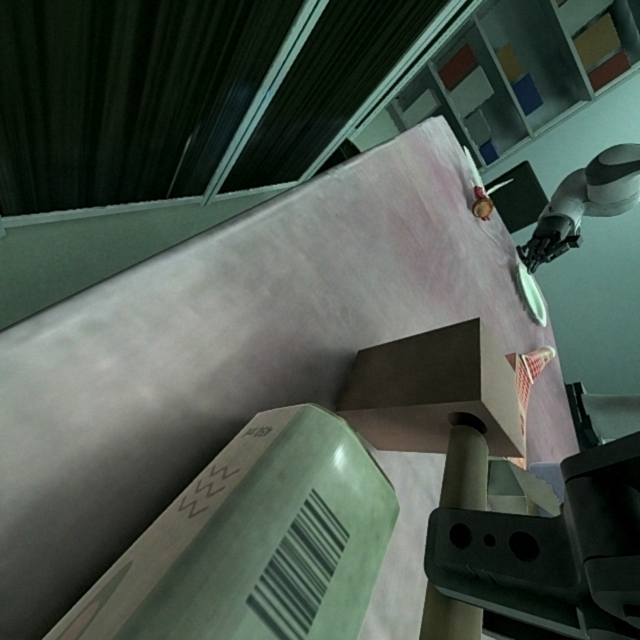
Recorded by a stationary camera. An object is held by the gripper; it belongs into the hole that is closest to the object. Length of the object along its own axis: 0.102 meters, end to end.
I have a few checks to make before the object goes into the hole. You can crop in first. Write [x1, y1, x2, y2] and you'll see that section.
[410, 390, 560, 540]
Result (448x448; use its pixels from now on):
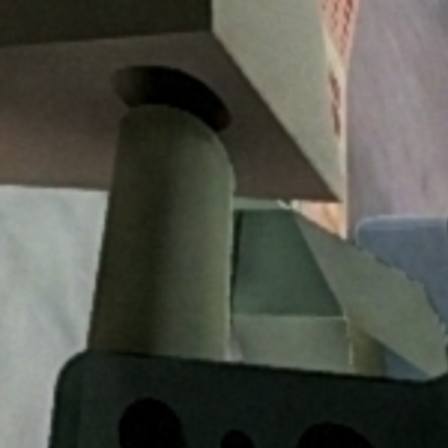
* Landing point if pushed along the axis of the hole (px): (176, 130)
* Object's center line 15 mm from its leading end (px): (167, 230)
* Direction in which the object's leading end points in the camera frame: [0.46, -0.58, 0.68]
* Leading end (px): (175, 139)
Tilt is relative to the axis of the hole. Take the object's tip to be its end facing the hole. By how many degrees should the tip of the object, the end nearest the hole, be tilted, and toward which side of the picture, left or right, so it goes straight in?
3° to the left
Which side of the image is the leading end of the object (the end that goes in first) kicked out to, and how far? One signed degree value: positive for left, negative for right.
-3°
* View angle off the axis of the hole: 60°
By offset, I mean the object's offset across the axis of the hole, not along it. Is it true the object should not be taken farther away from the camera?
Yes
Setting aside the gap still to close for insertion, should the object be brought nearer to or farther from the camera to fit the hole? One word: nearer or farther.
nearer
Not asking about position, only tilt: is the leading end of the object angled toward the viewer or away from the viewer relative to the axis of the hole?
Away
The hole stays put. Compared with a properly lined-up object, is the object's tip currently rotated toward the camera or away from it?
The tip is rotated 6° away from the camera.
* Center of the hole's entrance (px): (169, 100)
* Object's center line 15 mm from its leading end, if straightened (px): (174, 237)
